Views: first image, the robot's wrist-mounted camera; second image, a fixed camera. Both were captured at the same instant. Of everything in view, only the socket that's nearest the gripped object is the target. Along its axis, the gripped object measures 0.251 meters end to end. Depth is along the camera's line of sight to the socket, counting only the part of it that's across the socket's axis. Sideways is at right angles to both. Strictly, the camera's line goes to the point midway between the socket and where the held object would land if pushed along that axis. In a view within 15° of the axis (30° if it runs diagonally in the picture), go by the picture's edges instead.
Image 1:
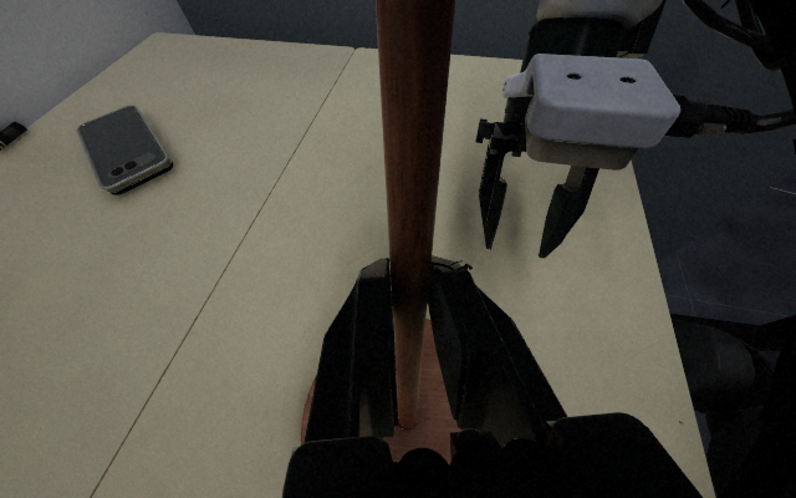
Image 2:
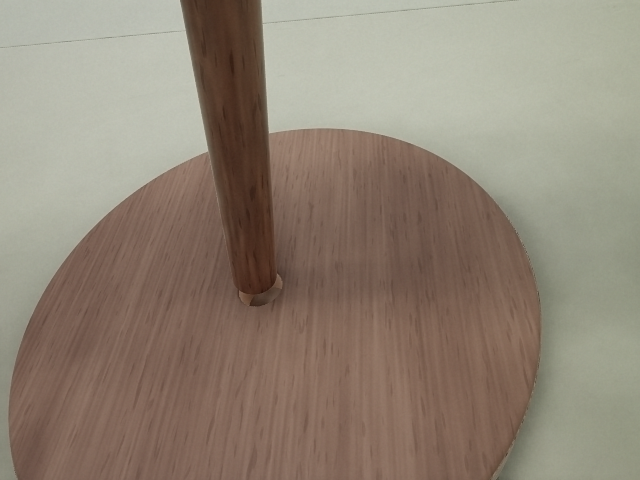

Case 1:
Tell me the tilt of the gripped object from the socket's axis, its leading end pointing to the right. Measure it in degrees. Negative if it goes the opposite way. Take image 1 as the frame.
-1
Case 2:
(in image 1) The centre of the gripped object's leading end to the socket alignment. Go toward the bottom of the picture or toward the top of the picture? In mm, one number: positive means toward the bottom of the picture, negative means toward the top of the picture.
0.2
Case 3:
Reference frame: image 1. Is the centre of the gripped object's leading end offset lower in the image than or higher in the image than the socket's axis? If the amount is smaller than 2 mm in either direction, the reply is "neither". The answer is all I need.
neither
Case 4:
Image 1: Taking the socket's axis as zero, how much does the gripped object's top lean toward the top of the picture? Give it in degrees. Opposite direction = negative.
13
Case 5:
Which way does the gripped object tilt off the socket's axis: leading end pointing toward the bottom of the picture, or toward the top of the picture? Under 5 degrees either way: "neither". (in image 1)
down
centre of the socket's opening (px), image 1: [406, 419]
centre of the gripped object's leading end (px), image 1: [407, 418]
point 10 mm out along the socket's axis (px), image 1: [406, 418]
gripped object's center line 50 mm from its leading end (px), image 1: [408, 392]
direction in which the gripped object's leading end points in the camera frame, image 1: [0.02, 0.70, 0.71]
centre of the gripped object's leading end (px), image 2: [254, 277]
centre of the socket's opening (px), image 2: [259, 286]
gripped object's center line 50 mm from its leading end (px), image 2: [235, 125]
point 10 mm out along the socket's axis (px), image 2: [248, 264]
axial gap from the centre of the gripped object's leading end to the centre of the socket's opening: 5.2 mm
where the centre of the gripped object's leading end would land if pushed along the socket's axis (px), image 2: [260, 288]
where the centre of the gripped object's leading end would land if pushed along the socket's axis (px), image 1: [407, 418]
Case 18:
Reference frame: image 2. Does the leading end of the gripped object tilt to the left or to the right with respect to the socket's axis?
left
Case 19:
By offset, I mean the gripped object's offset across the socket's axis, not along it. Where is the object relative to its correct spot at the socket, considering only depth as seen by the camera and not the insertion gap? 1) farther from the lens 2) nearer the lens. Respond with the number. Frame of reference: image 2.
2
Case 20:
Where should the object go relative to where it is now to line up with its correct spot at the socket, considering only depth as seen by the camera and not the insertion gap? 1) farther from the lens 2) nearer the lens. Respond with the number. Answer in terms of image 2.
1
